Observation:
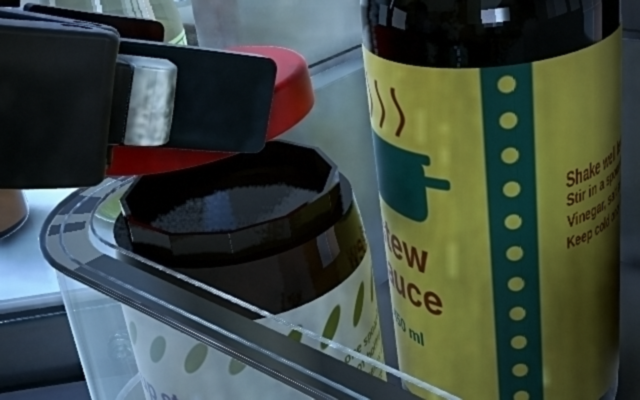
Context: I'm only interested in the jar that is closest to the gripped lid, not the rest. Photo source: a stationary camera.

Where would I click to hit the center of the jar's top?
(228, 181)
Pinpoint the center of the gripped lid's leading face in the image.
(192, 124)
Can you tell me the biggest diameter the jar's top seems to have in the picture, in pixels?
221
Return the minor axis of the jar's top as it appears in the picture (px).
92
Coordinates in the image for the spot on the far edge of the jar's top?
(219, 140)
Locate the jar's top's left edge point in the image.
(118, 202)
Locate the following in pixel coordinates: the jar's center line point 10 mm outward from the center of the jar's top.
(222, 147)
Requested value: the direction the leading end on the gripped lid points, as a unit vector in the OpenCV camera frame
[0.20, 0.90, 0.39]
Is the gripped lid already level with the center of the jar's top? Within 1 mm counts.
no
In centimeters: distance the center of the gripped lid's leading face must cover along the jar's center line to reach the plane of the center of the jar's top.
1.68 cm
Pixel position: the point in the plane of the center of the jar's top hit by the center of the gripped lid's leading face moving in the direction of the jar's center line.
(204, 183)
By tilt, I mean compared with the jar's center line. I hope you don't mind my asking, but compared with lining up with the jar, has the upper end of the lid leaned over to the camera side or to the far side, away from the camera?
Far side
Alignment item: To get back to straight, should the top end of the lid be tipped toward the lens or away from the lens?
The top end should be tipped 4.1° toward the lens.
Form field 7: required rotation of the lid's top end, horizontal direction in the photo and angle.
Right, 3.6°
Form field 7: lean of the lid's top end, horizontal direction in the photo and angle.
Left, 3.6°
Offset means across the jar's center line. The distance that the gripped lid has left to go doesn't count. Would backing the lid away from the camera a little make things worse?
Yes
